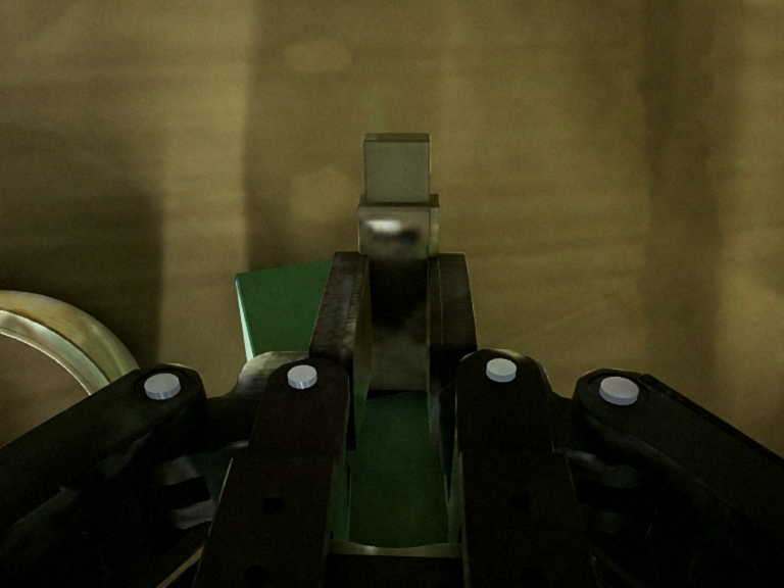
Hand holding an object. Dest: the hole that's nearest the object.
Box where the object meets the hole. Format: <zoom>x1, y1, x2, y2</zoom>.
<zoom>250, 100, 580, 430</zoom>
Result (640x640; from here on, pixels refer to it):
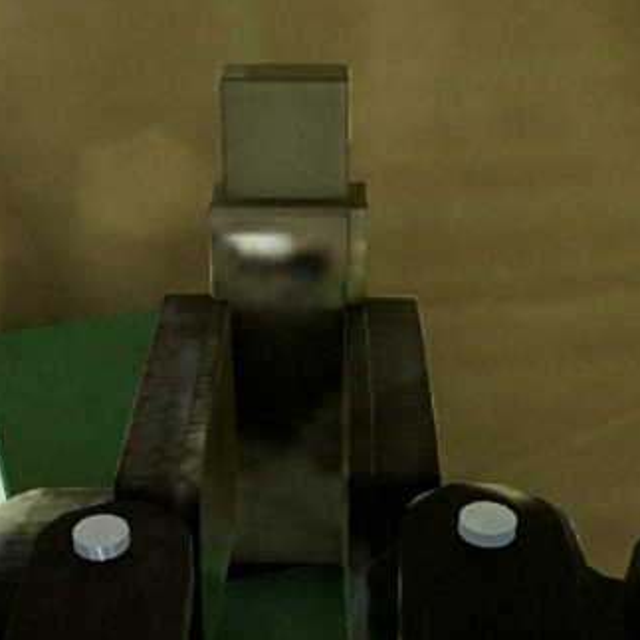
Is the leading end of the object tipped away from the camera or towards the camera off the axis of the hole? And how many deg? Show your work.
Leading end at (291, 547)
50 mm back along its center line: (287, 132)
If it were straight, that would be at (288, 130)
The difference has a component of 1.9 px towards the camera
At about 3.72 px/mm, that's 1.9 / 3.72 = 0.5 mm
Its rear end leans asin(0.5 / 50) = 1° that way, so its leading end points away from the camera
Answer: 1° away
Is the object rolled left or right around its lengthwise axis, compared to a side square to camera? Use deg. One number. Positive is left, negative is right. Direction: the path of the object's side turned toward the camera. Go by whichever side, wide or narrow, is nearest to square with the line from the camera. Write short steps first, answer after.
Across its leading end, its midline runs from (223, 547) to (358, 548)
Square to the camera, that would run from (223, 548) to (358, 547)
So it's rolled about 2° left
Answer: 2
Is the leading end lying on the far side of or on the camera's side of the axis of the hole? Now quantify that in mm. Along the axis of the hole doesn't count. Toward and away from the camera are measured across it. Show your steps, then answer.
Leading end at (291, 547), hole at (275, 548)
Gap along the axis ≈ 0.5 mm
Pushed straight in, it lands at (291, 551)
Its miss has a component of 2.7 px towards the camera
Scale that way ≈ 5.42 px/mm
Offset = 2.7 / 5.42 = 0.5 mm
Answer: 0.5 mm to the camera's side
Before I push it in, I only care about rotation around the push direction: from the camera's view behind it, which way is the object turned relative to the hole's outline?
Clockwise
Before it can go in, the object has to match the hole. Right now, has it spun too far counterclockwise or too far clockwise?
clockwise
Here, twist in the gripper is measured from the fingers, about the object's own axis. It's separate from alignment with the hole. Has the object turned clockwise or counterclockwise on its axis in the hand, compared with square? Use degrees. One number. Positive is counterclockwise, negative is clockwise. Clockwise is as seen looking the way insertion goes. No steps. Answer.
-1
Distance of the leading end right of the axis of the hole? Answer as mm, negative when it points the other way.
1.8
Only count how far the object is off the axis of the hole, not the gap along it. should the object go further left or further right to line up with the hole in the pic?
further left
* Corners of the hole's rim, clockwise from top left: (196, 540), (332, 514), (356, 556), (214, 585)
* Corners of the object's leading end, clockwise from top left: (225, 528), (358, 529), (359, 568), (221, 566)
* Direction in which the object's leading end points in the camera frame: [0.01, 0.85, 0.52]
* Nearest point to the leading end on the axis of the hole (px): (275, 545)
